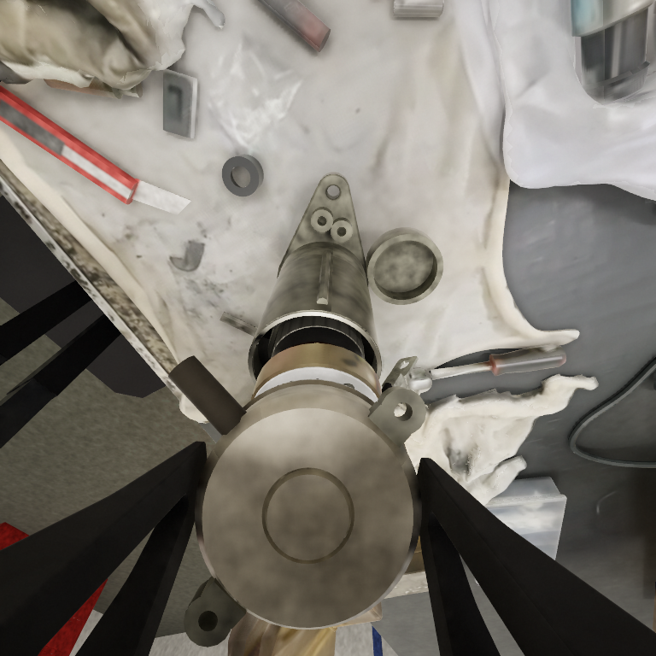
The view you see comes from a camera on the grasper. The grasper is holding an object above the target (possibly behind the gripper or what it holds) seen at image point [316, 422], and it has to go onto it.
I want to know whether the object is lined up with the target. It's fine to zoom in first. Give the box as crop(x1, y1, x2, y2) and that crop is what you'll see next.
crop(110, 270, 440, 600)
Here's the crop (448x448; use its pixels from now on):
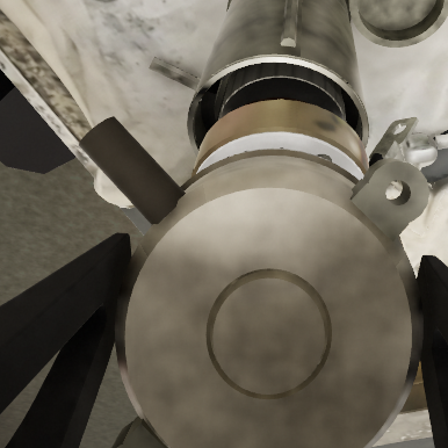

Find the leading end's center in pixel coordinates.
(273, 283)

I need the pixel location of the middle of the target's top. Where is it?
(280, 207)

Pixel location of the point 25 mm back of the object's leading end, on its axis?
(269, 328)

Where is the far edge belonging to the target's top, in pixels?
(275, 264)

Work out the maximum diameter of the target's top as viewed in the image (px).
181 px

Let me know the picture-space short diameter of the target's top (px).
127 px

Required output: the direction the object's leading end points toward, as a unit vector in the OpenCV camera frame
[-0.02, 0.08, 1.00]

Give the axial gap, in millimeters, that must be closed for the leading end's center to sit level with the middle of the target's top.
21 mm

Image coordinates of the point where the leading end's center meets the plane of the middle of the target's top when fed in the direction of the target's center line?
(278, 220)

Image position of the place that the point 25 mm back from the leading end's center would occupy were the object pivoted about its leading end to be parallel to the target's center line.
(264, 390)

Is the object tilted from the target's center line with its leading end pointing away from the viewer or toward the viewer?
away

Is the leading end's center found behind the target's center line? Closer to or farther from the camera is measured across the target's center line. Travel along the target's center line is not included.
yes

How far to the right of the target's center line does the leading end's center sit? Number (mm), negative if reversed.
0
